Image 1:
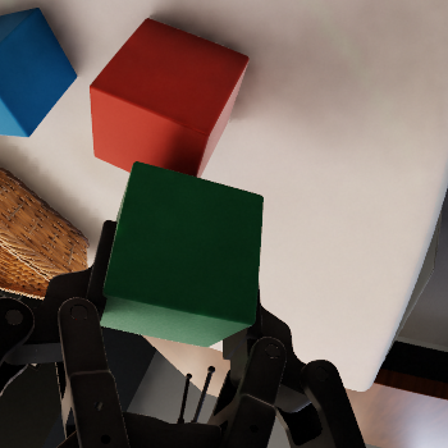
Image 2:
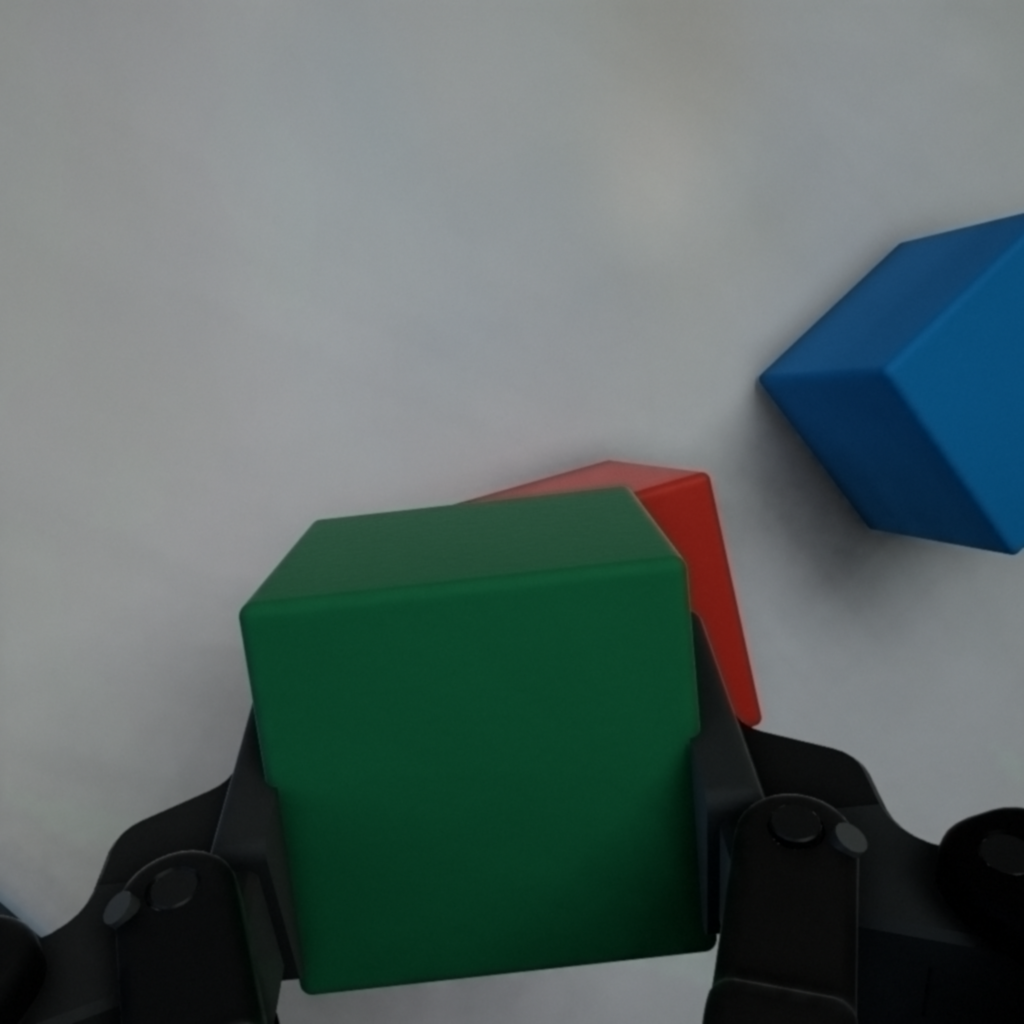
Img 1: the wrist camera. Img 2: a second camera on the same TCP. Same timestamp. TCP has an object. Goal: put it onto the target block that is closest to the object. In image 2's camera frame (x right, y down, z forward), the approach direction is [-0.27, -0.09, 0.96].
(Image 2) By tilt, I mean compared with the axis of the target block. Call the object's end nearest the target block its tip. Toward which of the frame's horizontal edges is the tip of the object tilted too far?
Toward the top edge
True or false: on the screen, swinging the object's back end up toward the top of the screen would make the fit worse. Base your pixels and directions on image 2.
False
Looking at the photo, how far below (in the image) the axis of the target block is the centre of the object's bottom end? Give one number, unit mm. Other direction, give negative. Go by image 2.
-3
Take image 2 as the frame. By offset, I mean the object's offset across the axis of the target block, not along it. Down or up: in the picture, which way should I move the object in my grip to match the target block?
down
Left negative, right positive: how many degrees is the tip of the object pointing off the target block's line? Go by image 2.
15°
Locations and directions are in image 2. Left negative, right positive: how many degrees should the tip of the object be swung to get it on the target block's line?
-15°
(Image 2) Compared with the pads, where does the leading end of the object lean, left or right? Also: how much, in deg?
0°
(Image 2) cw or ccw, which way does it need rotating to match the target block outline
ccw
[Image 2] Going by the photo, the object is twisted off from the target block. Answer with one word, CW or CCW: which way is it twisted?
CW
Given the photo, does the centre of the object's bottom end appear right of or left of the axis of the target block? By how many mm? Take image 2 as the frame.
left, 27 mm
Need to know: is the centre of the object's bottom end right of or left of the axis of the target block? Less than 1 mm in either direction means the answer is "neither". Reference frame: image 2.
left
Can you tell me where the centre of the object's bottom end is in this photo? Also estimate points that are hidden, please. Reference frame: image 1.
(183, 207)
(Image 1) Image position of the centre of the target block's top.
(142, 147)
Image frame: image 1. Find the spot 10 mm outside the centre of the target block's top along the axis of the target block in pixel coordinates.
(131, 166)
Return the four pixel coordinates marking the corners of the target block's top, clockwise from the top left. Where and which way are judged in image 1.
(87, 85), (209, 136), (188, 201), (92, 157)
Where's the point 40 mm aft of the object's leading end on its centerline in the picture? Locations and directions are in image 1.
(168, 300)
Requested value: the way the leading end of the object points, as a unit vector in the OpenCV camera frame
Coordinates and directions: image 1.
[0.15, -0.86, 0.48]
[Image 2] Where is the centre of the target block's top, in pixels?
(617, 640)
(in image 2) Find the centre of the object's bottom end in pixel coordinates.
(488, 649)
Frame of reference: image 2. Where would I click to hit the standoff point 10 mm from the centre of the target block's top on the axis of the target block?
(639, 653)
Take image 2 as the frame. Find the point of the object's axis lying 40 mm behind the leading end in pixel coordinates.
(486, 752)
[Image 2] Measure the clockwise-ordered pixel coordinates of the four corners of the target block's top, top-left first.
(451, 547), (712, 469), (767, 725), (520, 815)
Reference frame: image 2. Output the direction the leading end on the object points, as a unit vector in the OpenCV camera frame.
[-0.02, -0.19, 0.98]
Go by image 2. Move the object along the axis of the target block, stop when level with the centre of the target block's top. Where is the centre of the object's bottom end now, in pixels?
(470, 634)
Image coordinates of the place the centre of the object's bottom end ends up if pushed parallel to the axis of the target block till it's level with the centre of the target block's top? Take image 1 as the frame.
(195, 184)
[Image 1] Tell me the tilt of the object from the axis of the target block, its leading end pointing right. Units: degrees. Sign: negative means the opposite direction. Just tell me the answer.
-15
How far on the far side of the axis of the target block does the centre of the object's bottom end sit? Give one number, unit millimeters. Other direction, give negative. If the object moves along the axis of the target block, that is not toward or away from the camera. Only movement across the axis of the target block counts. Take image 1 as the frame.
5
